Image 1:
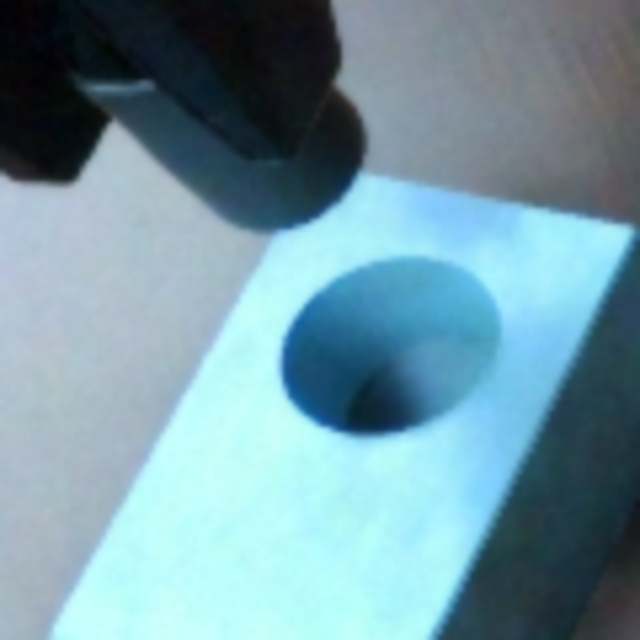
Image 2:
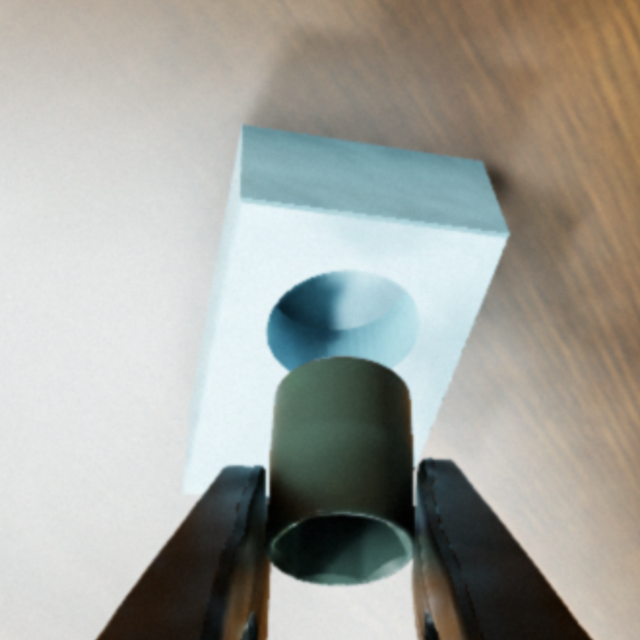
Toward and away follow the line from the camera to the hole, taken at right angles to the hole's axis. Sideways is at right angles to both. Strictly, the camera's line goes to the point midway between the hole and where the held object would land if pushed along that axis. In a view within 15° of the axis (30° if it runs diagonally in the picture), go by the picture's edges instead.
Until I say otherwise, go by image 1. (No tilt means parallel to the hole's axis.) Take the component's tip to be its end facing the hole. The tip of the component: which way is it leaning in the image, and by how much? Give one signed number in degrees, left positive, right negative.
-7°

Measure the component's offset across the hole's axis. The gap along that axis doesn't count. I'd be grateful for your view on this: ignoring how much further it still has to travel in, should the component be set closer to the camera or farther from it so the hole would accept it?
closer
